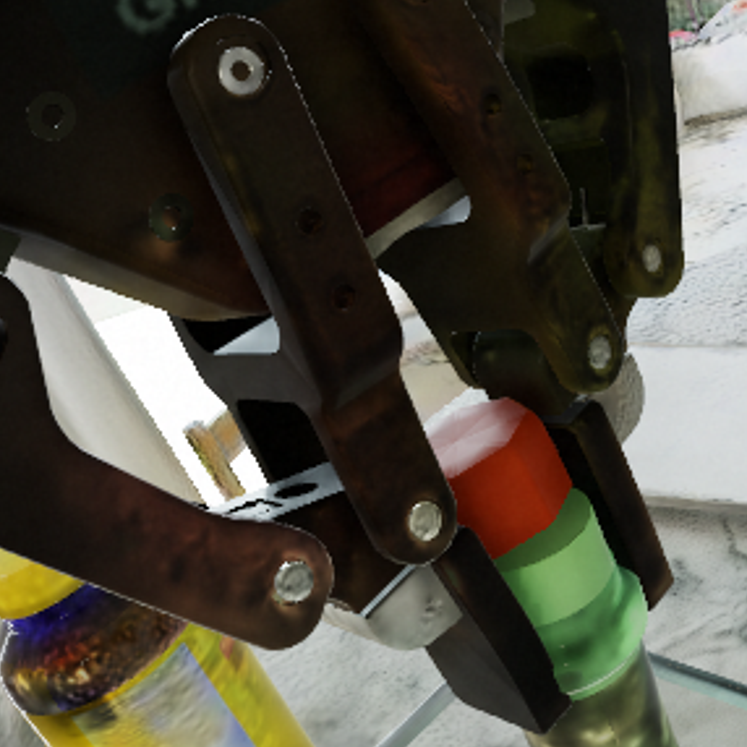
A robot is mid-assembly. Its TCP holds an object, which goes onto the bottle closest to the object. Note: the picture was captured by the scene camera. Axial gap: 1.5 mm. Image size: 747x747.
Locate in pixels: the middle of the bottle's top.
(520, 525)

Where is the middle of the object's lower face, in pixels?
(495, 513)

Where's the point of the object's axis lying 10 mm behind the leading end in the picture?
(466, 460)

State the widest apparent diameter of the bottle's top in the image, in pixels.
149 px

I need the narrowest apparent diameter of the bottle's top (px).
77 px

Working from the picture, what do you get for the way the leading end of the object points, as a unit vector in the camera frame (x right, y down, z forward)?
[0.42, 0.74, 0.53]

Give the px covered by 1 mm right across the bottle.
6.8

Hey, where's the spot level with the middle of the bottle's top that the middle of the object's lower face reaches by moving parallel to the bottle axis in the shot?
(498, 521)

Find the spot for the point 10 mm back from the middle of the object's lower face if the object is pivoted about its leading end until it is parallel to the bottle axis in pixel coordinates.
(472, 458)

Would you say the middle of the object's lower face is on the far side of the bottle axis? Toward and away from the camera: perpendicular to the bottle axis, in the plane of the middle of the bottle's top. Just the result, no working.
yes

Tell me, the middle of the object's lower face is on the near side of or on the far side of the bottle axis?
far side

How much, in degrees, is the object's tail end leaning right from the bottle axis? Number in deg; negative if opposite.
-6

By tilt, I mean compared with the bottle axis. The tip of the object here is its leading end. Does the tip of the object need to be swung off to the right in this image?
No.

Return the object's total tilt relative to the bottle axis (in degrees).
6 degrees
